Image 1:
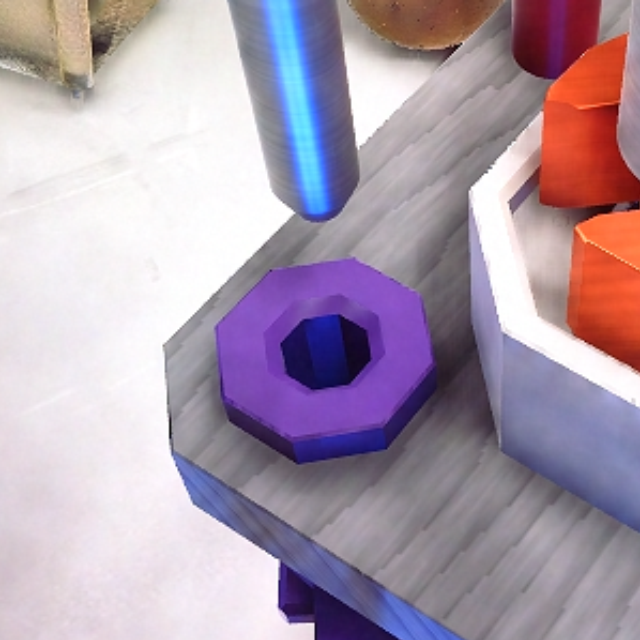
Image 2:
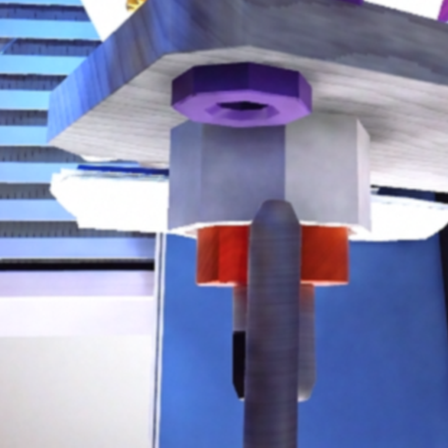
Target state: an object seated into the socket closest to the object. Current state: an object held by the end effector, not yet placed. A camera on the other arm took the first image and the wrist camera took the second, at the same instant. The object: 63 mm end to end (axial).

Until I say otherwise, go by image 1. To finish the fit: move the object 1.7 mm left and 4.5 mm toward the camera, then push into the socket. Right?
Yes. It's already straight, so go ahead.
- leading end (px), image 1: (319, 204)
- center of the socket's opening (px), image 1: (324, 343)
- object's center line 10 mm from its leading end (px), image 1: (303, 115)
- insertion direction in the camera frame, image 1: [-0.02, 0.54, 0.84]
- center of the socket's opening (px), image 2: (242, 111)
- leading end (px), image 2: (276, 201)
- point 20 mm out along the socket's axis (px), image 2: (240, 256)
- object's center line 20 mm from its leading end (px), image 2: (272, 351)
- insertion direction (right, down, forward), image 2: [-0.01, -0.98, 0.20]
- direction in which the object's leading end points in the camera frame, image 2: [0.01, -0.98, 0.19]
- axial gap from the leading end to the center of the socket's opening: 12.5 mm
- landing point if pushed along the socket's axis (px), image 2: (276, 112)
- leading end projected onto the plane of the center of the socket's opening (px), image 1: (336, 299)
